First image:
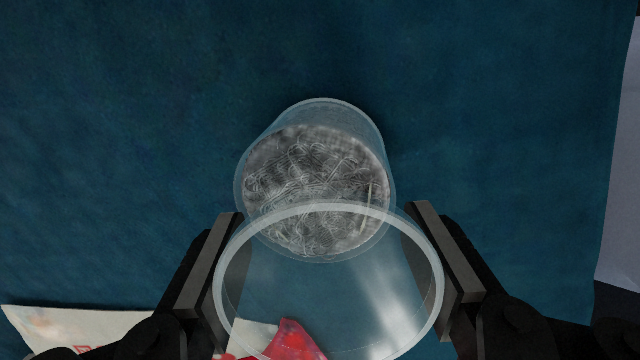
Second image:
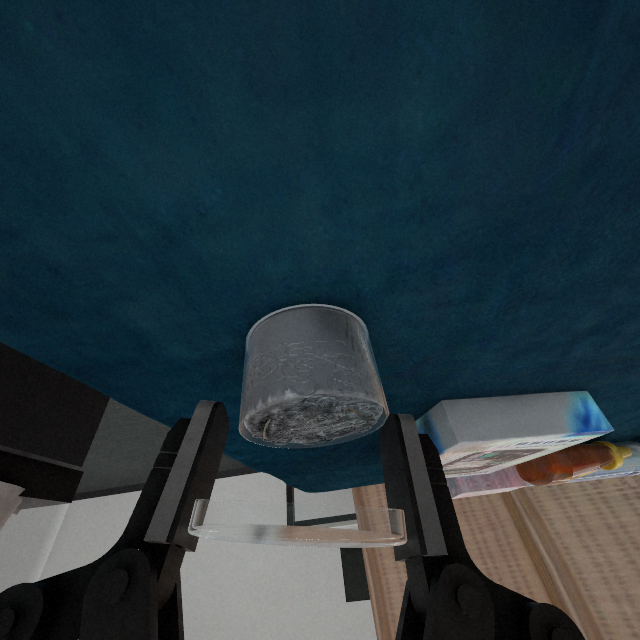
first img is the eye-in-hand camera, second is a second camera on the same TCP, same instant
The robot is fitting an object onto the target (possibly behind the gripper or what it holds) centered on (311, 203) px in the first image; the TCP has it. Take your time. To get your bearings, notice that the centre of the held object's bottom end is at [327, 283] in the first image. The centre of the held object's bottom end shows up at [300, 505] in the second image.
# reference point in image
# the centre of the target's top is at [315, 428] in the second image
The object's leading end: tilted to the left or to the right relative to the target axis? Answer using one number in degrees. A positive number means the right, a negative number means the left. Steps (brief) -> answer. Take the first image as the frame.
Leading end at [327, 283]
10 mm back along its center line: [329, 313]
If it were straight, that would be at [324, 315]
The difference has a component of 4.6 px to the right
At about 4.05 px/mm, that's 4.6 / 4.05 = 1.1 mm
Its rear end leans asin(1.1 / 10) = 6° that way, so its leading end points to the left
Answer: -6
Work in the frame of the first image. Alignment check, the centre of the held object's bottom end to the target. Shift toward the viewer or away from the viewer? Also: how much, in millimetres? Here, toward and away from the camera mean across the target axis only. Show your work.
The first image: leading end at [327, 283], target at [311, 203]
The second image: leading end at [300, 505], target at [315, 428]
Let g be the gap along the axis, d the offset away from the first image's camera, and s the offset to the right in the first image
s ≈ 9.3 mm
In the first image it looks 20.4 mm out along the axis: 0.56 g + 0.82 d - 0.07 s = 20.4
In the second image it looks 20.8 mm out along the axis: 0.95 g - 0.29 d - 0.09 s = 20.8
Solving: g = 25.3 mm, d = 8.4 mm
Answer: Toward, 8.4 mm
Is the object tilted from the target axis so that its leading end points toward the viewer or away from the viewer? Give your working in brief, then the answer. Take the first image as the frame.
If it were straight, the object would be seen about 50° from end-on
It's seen about 44° from end-on
Its rear end leans 50 - 44 = 6° toward the viewer, so its leading end points away from the viewer
Answer: Away
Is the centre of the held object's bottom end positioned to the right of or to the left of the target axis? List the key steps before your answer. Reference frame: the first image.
Leading end at [327, 283], target at [311, 203]
Gap along the axis ≈ 25.3 mm
Pushed straight on, it lands at [334, 227]
Its miss has a component of 26.0 px to the right
Scale that way ≈ 2.79 px/mm
Offset = 26.0 / 2.79 = 9.3 mm
Answer: Right
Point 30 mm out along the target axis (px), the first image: [294, 269]
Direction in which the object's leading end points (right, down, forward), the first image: [-0.01, -0.39, 0.92]
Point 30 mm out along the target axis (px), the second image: [324, 524]
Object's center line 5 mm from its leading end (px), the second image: [299, 526]
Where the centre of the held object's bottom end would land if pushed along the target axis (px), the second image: [296, 420]
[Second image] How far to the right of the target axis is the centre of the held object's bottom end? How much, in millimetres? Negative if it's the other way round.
-6.8
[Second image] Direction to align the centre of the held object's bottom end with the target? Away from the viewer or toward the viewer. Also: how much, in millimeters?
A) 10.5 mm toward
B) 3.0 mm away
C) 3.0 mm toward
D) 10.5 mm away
D
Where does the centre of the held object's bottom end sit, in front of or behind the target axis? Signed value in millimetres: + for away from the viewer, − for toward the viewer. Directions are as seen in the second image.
-10.5
